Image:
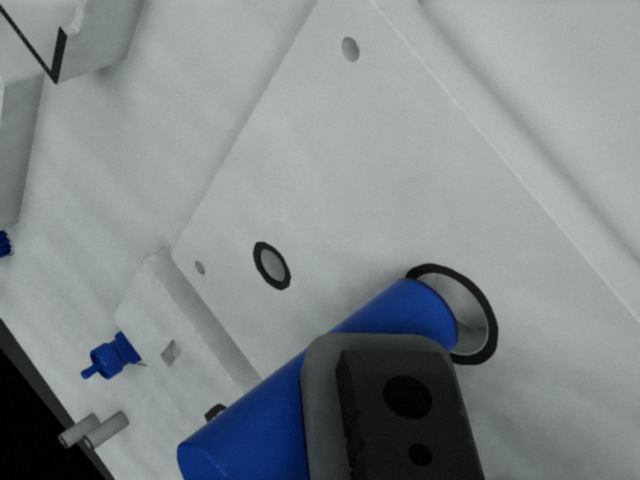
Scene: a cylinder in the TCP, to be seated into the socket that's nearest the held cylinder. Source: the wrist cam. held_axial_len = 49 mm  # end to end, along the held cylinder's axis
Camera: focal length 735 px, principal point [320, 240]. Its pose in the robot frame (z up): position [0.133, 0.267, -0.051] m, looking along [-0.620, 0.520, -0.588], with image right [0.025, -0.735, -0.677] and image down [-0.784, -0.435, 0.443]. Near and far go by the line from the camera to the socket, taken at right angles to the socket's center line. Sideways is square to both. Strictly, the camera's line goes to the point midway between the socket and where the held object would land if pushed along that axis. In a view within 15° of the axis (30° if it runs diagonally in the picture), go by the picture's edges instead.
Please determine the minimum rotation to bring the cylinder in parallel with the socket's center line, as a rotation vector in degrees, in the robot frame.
[0, 0, 0]
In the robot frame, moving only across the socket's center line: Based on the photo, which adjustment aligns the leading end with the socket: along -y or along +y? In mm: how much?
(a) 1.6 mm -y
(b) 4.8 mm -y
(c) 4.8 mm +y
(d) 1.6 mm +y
a
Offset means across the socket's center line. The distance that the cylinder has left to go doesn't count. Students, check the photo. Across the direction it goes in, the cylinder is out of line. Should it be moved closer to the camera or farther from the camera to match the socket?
Farther
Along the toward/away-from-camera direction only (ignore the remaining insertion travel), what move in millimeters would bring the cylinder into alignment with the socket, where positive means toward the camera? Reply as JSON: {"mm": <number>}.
{"mm": -2.0}
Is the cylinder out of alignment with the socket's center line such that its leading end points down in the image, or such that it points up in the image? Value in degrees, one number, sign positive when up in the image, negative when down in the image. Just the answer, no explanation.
0
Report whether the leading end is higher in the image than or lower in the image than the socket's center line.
Higher
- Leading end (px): [422, 315]
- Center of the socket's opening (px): [447, 315]
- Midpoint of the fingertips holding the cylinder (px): [361, 428]
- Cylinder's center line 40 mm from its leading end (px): [259, 452]
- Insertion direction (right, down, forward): [0.68, -0.44, 0.59]
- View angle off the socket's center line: 50°
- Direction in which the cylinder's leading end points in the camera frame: [0.68, -0.44, 0.59]
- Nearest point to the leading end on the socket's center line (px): [427, 332]
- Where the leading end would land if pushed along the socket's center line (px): [442, 298]
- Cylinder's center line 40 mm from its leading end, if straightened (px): [259, 453]
